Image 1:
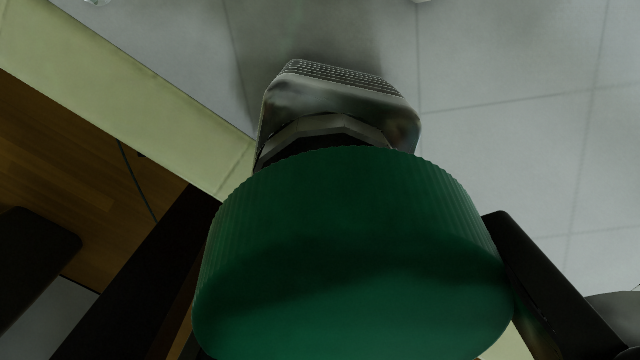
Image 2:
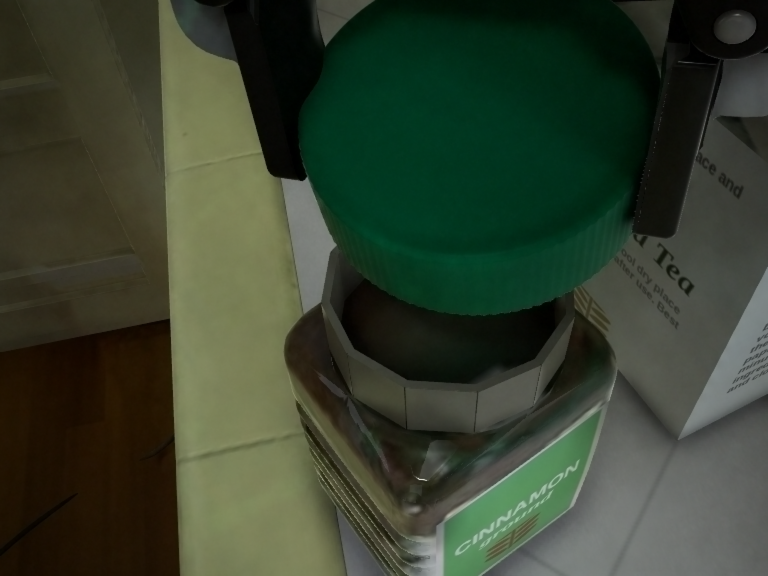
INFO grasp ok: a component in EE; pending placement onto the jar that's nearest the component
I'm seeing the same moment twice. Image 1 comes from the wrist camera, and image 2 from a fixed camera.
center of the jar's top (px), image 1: [329, 209]
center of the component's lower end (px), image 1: [343, 255]
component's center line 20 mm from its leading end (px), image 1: [353, 330]
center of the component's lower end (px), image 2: [479, 164]
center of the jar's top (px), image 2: [447, 283]
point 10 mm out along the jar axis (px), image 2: [448, 255]
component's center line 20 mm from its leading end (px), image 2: [471, 102]
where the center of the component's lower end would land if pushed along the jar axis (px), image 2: [472, 272]
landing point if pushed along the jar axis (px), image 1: [336, 193]

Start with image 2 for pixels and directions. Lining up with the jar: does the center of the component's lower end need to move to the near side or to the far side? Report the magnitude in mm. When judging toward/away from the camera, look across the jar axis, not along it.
near side, 3.5 mm

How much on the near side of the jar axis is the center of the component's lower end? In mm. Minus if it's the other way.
-3.5

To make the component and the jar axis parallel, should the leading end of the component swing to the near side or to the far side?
near side

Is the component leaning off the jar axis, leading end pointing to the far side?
yes

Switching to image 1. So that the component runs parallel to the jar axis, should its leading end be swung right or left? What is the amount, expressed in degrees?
right, 2 degrees
